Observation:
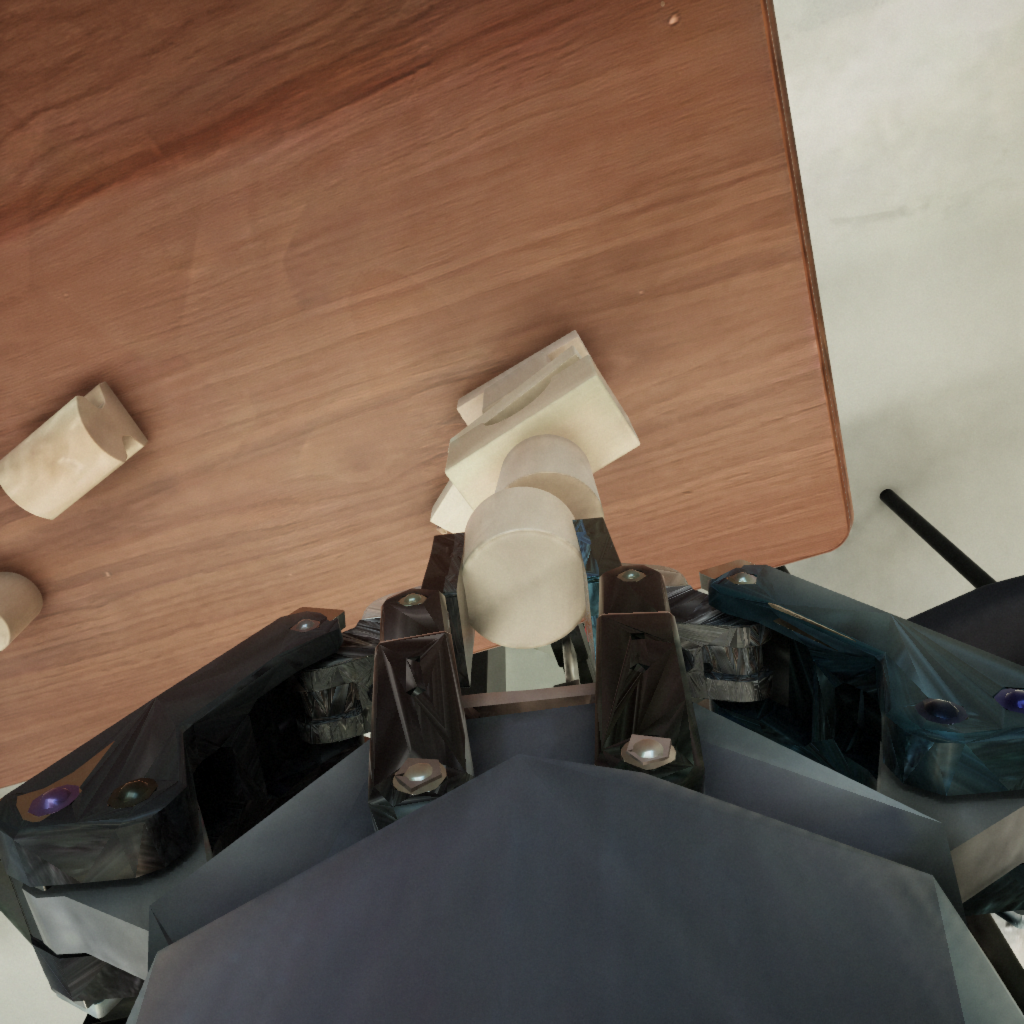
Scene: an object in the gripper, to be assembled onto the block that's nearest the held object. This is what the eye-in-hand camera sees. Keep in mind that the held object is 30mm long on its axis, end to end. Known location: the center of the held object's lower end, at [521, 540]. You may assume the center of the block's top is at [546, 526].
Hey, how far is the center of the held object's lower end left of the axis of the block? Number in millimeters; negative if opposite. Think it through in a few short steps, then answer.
Leading end at [521, 540], block at [546, 526]
Gap along the axis ≈ 13.3 mm
Pushed straight on, it lands at [520, 517]
Its miss has a component of 25.4 px left
Scale that way ≈ 3.76 px/mm
Offset = 25.4 / 3.76 = 6.8 mm
Answer: +6.8

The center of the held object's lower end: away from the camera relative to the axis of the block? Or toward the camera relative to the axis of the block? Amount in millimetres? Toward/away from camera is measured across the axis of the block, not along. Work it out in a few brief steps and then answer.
Leading end at [521, 540], block at [546, 526]
Gap along the axis ≈ 13.3 mm
Pushed straight on, it lands at [520, 517]
Its miss has a component of 11.3 px toward the camera
Scale that way ≈ 3.37 px/mm
Offset = 11.3 / 3.37 = 3.4 mm
Answer: 3.4 mm toward

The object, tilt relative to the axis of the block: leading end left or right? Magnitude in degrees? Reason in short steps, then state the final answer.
Leading end at [521, 540]
30 mm back along its center line: [525, 591]
If it were straight, that would be at [524, 604]
The difference has a component of 1.8 px right
At about 4.68 px/mm, that's 1.8 / 4.68 = 0.4 mm
Its rear end leans asin(0.4 / 30) = 1° that way, so its leading end points left
Answer: 1 degree left

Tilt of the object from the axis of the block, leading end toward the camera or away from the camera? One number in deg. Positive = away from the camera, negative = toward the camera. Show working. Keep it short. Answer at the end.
If it were straight, the object would be seen about 28° from end-on
It's seen about 21° from end-on
Its rear end leans 28 - 21 = 7° toward the camera, so its leading end points away from the camera
Answer: +7

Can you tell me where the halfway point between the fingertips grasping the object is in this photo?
[523, 564]

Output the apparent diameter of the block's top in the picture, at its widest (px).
117

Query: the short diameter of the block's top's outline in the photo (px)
104

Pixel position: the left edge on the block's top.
[487, 531]

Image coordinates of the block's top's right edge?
[605, 521]

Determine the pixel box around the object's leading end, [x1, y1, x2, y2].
[463, 486, 578, 592]
